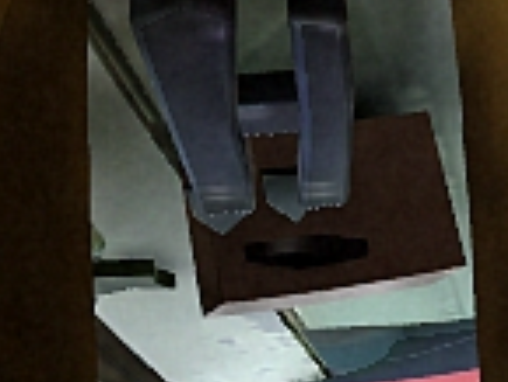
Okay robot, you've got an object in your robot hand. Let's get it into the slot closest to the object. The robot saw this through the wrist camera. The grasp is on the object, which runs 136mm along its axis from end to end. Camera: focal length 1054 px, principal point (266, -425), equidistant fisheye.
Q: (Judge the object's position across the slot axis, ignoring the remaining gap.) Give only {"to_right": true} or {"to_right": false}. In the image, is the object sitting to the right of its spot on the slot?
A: {"to_right": false}
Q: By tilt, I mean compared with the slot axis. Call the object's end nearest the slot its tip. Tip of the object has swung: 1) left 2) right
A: 2
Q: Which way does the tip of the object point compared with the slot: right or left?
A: Right
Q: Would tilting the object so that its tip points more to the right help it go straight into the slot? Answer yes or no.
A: no
